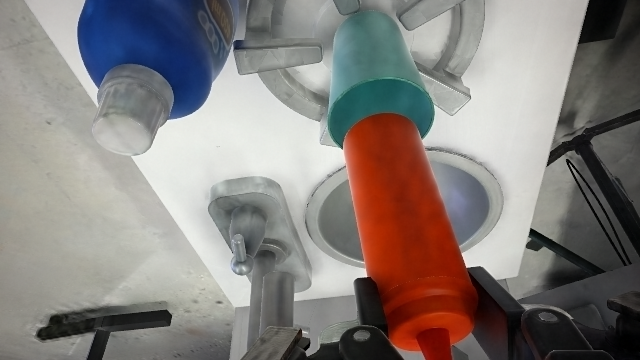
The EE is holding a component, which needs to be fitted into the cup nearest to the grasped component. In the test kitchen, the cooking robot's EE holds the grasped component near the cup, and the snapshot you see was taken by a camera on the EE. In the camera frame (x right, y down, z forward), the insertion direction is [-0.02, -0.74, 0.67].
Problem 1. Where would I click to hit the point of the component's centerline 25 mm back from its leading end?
[391, 181]
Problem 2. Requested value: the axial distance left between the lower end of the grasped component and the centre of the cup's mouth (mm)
6.8
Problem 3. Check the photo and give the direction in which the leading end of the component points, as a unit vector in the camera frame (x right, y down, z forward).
[-0.09, -0.72, 0.69]
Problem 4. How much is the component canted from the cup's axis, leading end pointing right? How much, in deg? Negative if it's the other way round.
-4
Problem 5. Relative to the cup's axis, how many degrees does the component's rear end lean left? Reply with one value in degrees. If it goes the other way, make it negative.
-4
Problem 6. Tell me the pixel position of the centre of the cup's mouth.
[380, 121]
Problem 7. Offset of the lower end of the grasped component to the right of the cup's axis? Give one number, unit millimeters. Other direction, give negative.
-1.4
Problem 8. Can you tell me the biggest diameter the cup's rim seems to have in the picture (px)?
103
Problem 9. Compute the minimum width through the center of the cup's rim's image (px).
76
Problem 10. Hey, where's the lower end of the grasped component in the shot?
[380, 142]
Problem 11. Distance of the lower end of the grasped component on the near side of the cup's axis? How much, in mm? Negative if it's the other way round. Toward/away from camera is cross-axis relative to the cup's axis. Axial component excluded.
-6.3
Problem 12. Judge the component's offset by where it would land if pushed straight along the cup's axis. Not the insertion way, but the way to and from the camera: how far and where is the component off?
6.3 mm too far from the camera
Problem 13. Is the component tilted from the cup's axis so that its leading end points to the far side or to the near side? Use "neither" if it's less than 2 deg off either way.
neither
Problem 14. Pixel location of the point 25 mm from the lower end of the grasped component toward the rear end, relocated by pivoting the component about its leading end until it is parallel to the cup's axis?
[387, 183]
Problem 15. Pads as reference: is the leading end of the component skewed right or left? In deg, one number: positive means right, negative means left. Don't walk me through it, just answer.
-1
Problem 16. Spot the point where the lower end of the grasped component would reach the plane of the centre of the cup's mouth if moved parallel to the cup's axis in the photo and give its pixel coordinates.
[379, 131]
